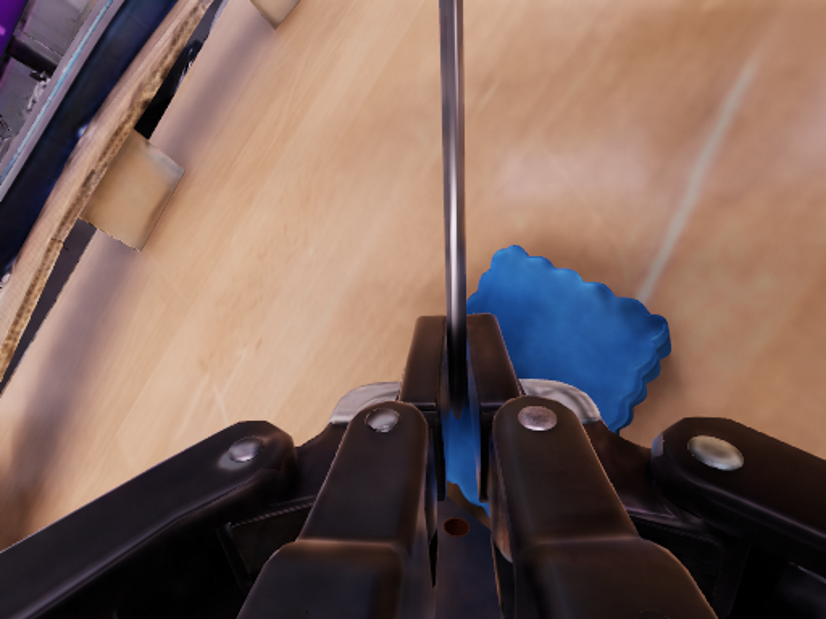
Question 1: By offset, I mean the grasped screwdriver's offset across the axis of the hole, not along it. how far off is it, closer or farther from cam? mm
farther, 2 mm
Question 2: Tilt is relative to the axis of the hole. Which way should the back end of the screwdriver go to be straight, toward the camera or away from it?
Away from the camera, by 5°.
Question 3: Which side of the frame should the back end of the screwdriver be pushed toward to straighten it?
Right
